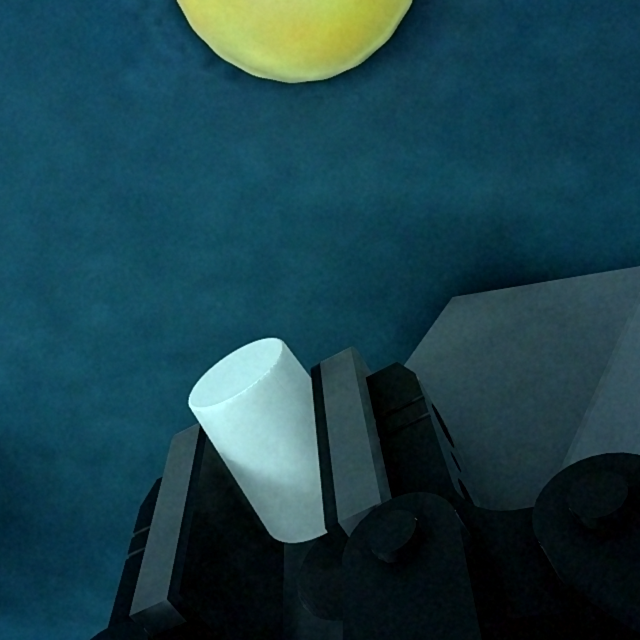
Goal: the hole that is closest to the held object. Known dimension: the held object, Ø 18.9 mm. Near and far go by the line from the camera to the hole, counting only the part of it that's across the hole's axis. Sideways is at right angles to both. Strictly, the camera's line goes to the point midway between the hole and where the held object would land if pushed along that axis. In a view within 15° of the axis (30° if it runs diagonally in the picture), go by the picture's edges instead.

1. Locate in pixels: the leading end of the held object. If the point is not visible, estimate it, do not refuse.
[321, 495]
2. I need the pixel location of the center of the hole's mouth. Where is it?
[363, 556]
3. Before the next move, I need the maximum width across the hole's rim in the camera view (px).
153 px
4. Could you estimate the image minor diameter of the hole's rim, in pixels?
96 px
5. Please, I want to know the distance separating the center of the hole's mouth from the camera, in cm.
11.9 cm
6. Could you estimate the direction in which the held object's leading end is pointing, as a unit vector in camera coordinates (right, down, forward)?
[0.49, 0.79, 0.35]
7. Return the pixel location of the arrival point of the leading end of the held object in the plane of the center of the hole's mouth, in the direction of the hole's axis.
[349, 537]
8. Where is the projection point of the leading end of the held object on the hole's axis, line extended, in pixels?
[333, 513]
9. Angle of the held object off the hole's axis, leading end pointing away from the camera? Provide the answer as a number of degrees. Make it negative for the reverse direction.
0
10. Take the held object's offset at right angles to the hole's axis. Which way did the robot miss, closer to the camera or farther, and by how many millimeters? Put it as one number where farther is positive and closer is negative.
+5.7 mm
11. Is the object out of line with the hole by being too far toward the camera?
No
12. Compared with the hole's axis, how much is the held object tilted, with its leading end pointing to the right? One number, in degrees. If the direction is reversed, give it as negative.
0
